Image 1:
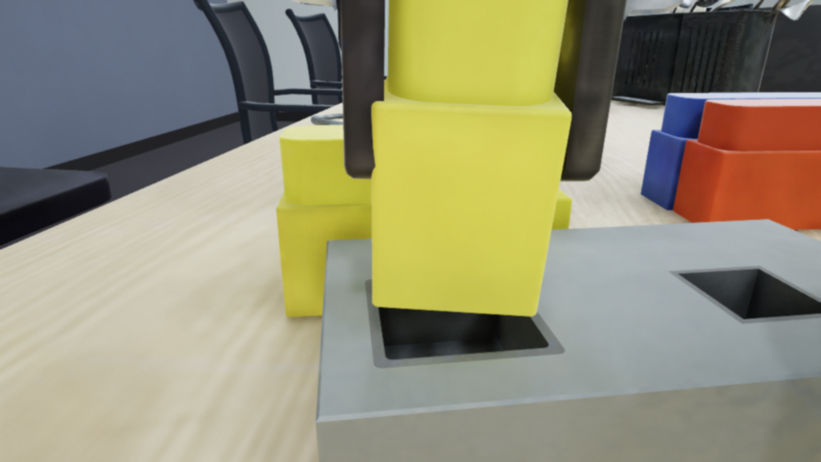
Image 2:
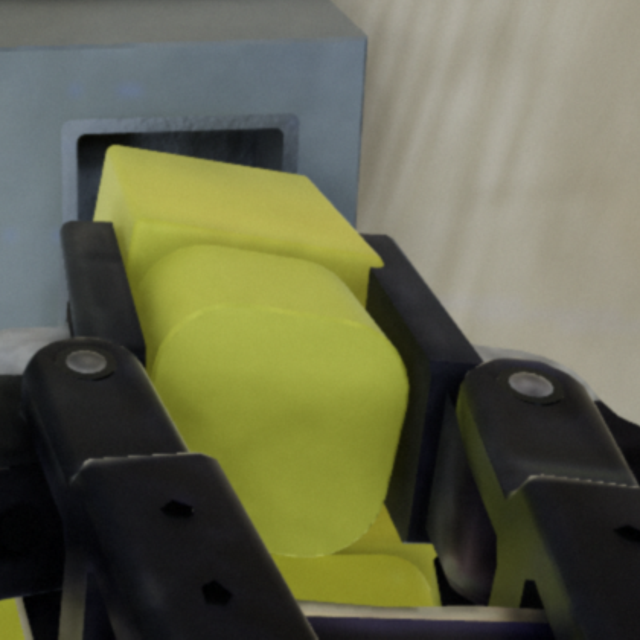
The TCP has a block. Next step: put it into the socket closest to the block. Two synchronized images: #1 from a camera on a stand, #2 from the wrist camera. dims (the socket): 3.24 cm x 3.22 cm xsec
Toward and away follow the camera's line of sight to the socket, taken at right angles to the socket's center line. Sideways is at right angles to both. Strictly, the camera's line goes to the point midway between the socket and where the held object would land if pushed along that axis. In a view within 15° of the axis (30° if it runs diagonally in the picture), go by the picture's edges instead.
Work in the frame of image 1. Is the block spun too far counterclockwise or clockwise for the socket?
Clockwise
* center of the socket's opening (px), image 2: (178, 226)
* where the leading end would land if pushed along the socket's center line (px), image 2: (179, 229)
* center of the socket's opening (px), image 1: (452, 311)
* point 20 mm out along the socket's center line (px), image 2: (200, 284)
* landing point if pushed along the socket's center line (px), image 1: (451, 310)
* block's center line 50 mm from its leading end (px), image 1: (473, 16)
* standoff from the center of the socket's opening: 10.2 mm
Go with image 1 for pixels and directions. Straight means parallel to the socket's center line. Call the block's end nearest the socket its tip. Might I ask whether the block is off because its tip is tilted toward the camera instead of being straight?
No
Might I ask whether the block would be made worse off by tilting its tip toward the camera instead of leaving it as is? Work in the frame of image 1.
No
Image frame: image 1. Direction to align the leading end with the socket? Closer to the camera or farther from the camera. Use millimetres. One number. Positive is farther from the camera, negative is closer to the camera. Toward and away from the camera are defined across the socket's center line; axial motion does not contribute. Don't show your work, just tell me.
-0.5
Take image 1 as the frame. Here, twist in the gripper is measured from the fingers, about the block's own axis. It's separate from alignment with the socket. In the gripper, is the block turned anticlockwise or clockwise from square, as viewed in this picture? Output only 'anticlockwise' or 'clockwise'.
clockwise
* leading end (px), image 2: (189, 258)
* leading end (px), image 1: (453, 268)
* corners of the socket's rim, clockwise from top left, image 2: (76, 134), (284, 127), (275, 314), (77, 321)
